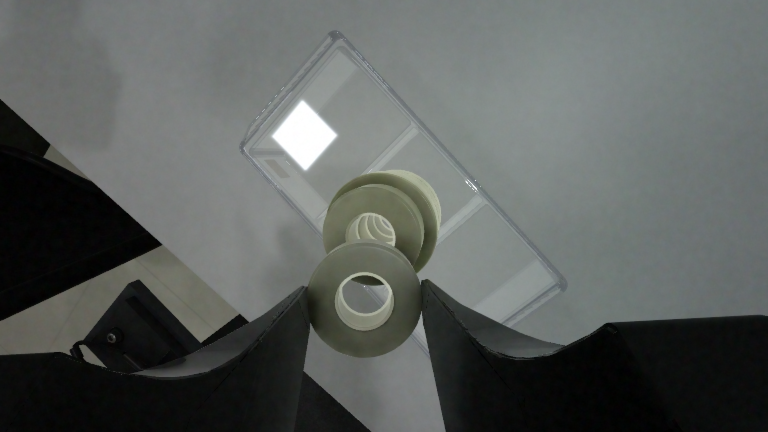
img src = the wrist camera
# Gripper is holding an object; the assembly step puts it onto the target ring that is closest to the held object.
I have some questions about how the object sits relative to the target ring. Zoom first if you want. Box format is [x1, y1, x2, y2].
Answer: [210, 140, 490, 420]
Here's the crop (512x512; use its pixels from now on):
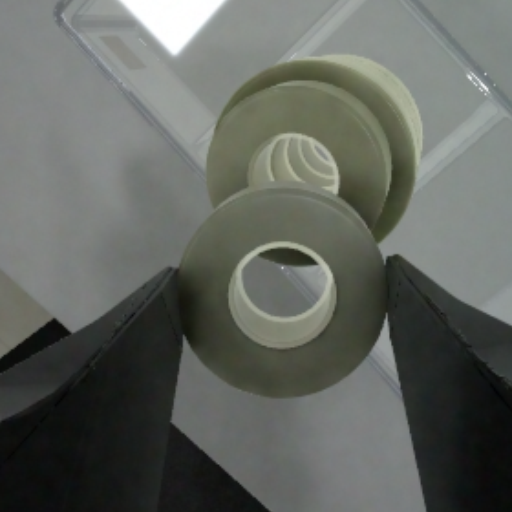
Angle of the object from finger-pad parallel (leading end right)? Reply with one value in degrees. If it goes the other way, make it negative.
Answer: 0
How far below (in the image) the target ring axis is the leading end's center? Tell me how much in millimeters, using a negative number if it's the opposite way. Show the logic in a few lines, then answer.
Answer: Leading end at [284, 274], target ring at [292, 179]
Gap along the axis ≈ 7.6 mm
Pushed straight on, it lands at [291, 263]
Its miss has a component of 84.3 px toward the bottom of the picture
Scale that way ≈ 3.75 px/mm
Offset = 84.3 / 3.75 = 22.5 mm
So: 22.5
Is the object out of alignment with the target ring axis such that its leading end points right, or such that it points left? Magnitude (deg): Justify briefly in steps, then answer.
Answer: Leading end at [284, 274]
10 mm back along its center line: [283, 285]
If it were straight, that would be at [274, 290]
The difference has a component of 8.8 px right
At about 4.18 px/mm, that's 8.8 / 4.18 = 2.1 mm
Its back end leans asin(2.1 / 10) = 12° that way, so its leading end points left
So: Left, 12°
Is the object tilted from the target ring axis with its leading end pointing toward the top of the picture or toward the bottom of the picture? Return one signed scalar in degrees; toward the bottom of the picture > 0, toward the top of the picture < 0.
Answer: 8
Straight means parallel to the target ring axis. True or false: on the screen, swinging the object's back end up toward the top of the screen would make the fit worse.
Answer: True
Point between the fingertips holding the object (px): [280, 254]
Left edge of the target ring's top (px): [203, 175]
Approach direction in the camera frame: [0.19, -0.17, 0.97]
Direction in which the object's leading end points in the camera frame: [-0.02, -0.04, 1.00]
